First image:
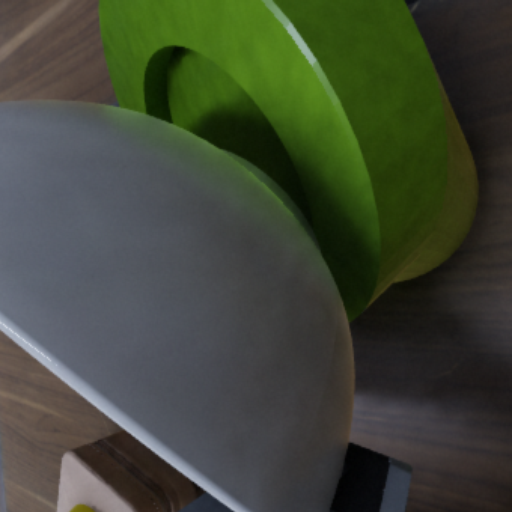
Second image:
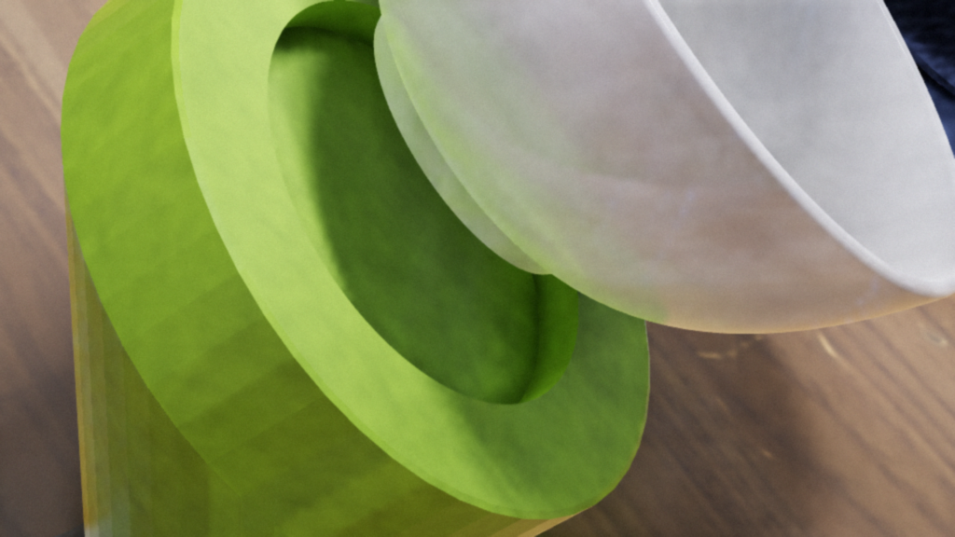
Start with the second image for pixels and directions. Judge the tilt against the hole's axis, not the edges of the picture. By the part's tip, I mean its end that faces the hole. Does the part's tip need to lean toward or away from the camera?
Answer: It needs to lean away from the camera.

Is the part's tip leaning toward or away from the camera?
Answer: It's leaning toward the camera.

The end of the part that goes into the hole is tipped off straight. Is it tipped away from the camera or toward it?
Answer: toward

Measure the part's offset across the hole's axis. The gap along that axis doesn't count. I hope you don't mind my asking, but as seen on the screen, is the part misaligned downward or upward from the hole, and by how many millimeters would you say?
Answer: Upward, 5 mm

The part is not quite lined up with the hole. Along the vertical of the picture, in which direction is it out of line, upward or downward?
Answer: Upward

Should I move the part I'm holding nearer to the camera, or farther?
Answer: I should move it nearer.

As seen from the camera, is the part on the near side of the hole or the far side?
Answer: far

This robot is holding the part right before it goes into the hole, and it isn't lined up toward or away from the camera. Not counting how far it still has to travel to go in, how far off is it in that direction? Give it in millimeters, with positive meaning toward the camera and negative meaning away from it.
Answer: -17 mm
